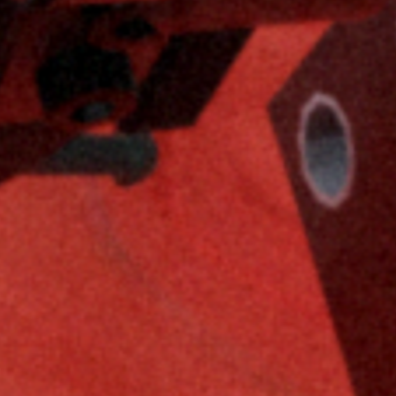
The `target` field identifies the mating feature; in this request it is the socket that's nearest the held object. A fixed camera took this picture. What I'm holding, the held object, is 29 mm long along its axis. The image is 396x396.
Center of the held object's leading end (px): [146, 155]
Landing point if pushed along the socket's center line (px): [321, 134]
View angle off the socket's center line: 62°
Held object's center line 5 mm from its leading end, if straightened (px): [96, 161]
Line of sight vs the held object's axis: 56°
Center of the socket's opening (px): [325, 150]
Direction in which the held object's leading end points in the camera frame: [0.73, 0.05, 0.68]
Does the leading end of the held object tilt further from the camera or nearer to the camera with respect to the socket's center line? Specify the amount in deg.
13° further
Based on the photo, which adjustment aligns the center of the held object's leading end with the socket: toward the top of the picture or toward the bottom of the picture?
Down
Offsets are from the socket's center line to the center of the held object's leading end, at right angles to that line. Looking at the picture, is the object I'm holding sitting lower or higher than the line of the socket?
higher
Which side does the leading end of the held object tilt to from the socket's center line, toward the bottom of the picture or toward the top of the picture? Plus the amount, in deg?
6° down
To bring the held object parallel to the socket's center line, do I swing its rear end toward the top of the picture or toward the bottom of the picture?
Down
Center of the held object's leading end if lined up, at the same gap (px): [150, 171]
